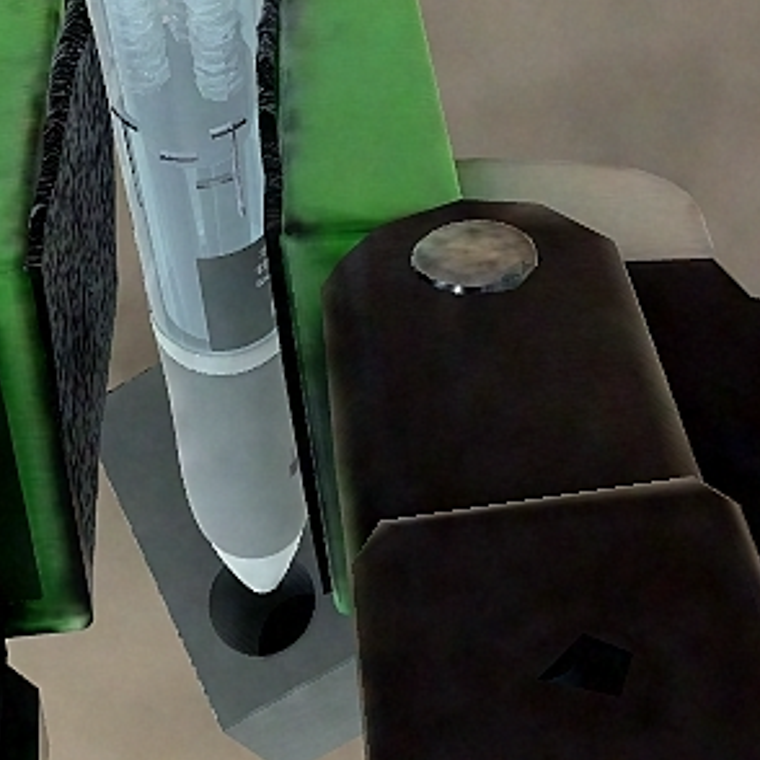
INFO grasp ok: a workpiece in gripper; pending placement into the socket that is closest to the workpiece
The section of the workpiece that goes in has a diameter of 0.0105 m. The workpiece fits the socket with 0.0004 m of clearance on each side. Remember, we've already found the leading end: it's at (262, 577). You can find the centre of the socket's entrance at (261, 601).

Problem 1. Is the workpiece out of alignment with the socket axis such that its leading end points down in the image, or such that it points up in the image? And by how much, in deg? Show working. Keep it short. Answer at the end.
Leading end at (262, 577)
50 mm back along its center line: (223, 313)
If it were straight, that would be at (72, 395)
The difference has a component of 70.5 px up in the image
At about 12.52 px/mm, that's 70.5 / 12.52 = 5.6 mm
Its tail end leans asin(5.6 / 50) = 6° that way, so its leading end points down in the image
=> 6° down
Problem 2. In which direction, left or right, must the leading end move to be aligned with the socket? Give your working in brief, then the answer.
Leading end at (262, 577), socket at (261, 601)
Gap along the axis ≈ 13.6 mm
Pushed straight in, it lands at (300, 613)
Its miss has a component of 38.8 px right
Scale that way ≈ 9.53 px/mm
Offset = 38.8 / 9.53 = 4.1 mm
=> Left
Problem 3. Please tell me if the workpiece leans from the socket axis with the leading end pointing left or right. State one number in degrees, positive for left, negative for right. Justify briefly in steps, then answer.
Leading end at (262, 577)
50 mm back along its center line: (223, 313)
If it were straight, that would be at (72, 395)
The difference has a component of 145.1 px right
At about 12.9 px/mm, that's 145.1 / 12.9 = 11.2 mm
Its tail end leans asin(11.2 / 50) = 13° that way, so its leading end points left
=> 13
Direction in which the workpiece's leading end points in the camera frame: [0.11, 0.54, 0.84]
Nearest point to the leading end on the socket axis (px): (221, 564)
